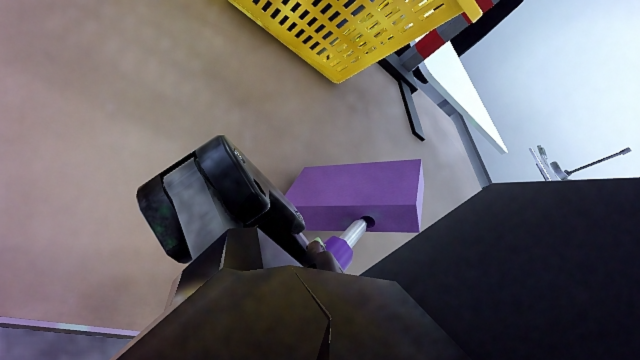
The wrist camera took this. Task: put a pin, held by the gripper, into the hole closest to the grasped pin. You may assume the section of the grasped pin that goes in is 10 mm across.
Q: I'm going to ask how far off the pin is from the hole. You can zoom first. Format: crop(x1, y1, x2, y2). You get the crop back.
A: crop(290, 200, 390, 300)
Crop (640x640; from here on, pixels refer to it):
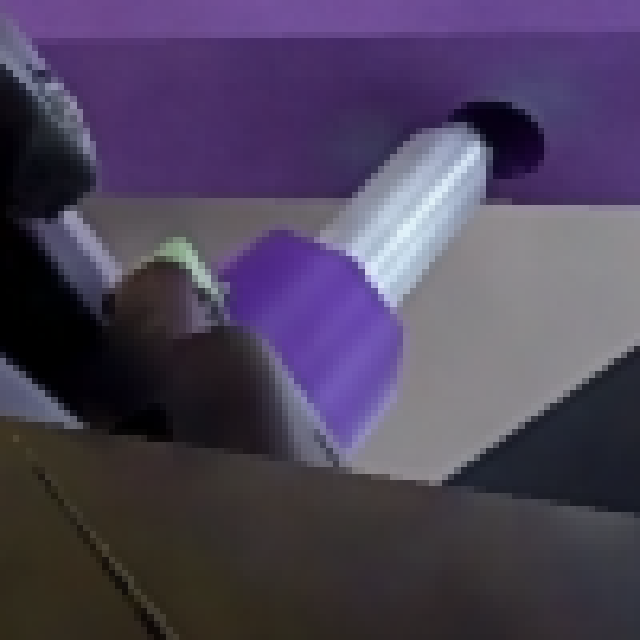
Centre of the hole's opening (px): [495, 139]
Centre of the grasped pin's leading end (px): [464, 148]
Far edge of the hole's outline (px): [484, 175]
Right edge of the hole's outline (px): [544, 155]
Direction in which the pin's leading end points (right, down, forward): [0.51, -0.34, 0.79]
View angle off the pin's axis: 37°
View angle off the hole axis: 42°
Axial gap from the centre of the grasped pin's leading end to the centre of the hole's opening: 3.0 mm
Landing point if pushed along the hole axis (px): [470, 130]
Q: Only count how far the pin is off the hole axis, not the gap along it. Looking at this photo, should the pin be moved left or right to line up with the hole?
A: It should be moved right.
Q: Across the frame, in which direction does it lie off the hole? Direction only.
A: left
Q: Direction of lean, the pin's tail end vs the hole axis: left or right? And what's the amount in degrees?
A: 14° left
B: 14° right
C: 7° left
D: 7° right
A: A
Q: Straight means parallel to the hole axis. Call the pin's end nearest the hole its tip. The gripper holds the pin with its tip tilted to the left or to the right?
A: The tip is tilted to the right.
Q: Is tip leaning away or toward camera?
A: away
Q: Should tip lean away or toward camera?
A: toward
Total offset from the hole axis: 2.9 mm
